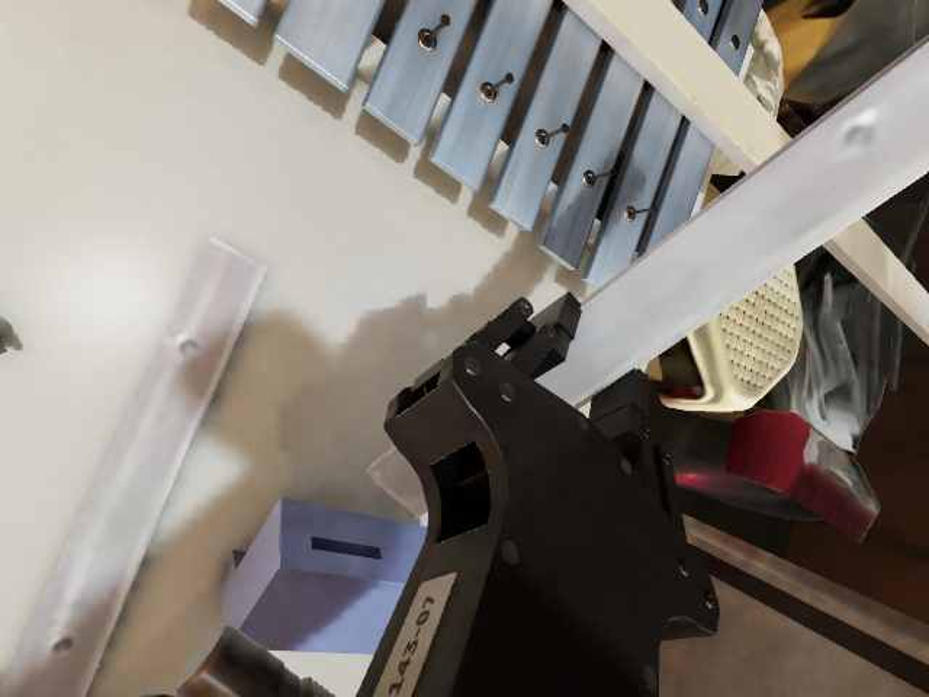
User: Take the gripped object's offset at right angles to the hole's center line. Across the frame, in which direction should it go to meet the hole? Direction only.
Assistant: left

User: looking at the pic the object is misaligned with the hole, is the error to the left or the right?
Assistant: to the right

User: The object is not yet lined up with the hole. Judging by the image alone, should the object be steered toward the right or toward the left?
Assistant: Toward the left

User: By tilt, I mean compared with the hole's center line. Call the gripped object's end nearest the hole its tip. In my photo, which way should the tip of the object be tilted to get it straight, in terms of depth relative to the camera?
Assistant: Toward the camera

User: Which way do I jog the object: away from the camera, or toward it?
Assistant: toward

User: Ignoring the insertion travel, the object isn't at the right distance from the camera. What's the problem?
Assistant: It's too far from the camera.

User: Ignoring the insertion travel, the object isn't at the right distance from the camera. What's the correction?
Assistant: Bring it closer to the camera.

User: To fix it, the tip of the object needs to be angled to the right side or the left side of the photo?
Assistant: It needs to be angled to the right side.

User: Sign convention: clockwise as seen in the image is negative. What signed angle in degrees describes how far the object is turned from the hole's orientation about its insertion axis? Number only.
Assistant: -24.5
